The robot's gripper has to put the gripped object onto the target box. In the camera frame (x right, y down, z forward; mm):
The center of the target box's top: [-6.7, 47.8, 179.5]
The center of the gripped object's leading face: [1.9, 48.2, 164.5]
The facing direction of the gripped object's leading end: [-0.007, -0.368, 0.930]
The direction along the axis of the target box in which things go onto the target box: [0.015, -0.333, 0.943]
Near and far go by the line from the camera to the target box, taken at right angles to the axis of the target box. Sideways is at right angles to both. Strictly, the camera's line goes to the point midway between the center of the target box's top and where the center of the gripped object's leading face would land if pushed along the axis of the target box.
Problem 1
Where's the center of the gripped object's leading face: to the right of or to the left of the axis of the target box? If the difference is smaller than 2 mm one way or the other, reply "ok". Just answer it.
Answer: right
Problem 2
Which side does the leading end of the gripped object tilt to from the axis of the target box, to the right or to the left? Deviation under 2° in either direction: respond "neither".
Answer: neither
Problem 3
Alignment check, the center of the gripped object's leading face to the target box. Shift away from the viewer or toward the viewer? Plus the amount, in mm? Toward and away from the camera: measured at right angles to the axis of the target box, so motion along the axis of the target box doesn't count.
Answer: away, 5 mm
